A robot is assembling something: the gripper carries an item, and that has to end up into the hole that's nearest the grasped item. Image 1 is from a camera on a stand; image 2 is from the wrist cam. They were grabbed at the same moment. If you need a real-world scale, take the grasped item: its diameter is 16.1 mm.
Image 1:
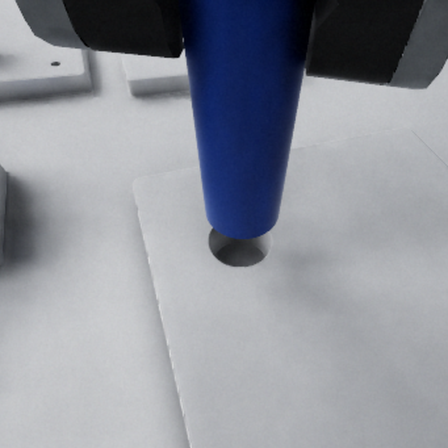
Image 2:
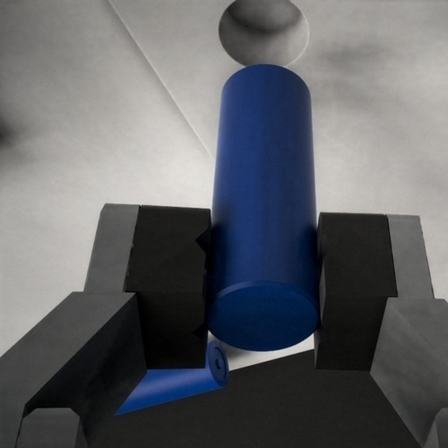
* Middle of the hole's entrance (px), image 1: [240, 239]
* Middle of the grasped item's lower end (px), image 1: [242, 210]
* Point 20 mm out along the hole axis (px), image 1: [242, 187]
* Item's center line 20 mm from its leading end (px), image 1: [244, 134]
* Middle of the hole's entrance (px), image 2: [264, 33]
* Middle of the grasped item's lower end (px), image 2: [266, 99]
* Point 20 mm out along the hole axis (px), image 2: [263, 98]
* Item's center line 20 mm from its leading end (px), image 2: [265, 175]
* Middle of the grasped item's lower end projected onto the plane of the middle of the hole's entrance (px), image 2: [266, 48]
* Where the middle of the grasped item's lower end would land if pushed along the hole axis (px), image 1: [241, 249]
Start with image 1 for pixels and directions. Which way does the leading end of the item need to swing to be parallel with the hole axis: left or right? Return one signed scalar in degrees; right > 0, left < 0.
-0.5
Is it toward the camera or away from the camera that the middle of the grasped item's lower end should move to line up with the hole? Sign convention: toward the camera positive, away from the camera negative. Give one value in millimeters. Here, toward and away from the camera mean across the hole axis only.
-3.3
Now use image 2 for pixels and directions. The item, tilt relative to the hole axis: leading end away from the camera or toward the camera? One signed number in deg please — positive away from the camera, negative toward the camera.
0.0
